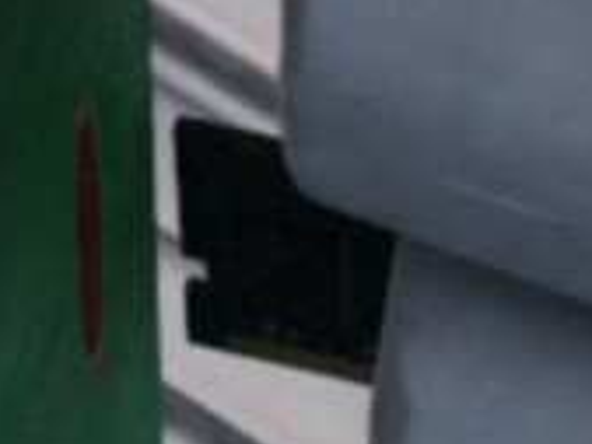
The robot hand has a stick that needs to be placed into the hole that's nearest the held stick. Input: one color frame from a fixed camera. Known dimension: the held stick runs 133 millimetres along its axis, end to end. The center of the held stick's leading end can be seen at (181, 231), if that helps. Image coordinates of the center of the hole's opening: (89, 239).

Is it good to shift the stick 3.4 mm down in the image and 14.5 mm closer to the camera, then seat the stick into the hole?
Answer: Not yet. Swing the stick's rear end 8° down in the image and 2° closer to the camera, pivoting on its leading end. Then make that move, and slide it straight in.
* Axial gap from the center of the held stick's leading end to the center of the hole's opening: 3.0 mm
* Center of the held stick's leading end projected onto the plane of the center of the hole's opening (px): (149, 219)
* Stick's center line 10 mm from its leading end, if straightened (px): (290, 274)
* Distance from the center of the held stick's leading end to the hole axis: 14.8 mm
